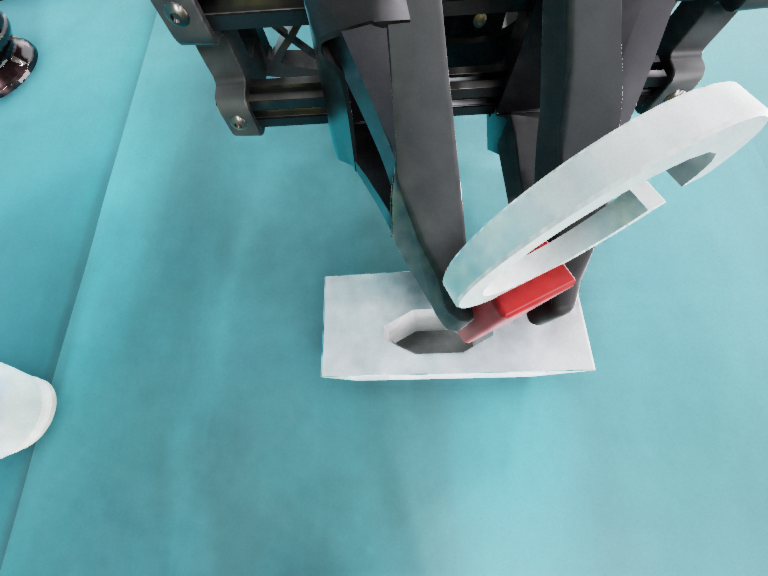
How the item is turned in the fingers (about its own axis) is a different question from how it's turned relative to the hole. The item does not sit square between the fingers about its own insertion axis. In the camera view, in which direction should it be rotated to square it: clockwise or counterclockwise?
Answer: Clockwise
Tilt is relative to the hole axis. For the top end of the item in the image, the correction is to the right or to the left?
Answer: left
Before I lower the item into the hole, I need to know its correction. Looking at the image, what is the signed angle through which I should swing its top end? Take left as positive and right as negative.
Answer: 5°
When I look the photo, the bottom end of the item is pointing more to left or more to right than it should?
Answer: left
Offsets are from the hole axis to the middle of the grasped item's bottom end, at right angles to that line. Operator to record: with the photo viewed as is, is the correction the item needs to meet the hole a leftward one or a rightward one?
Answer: Leftward
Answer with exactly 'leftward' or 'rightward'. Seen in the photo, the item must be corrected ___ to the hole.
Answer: leftward
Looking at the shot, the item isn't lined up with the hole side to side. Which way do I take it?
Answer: Left
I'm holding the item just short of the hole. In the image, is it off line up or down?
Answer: up
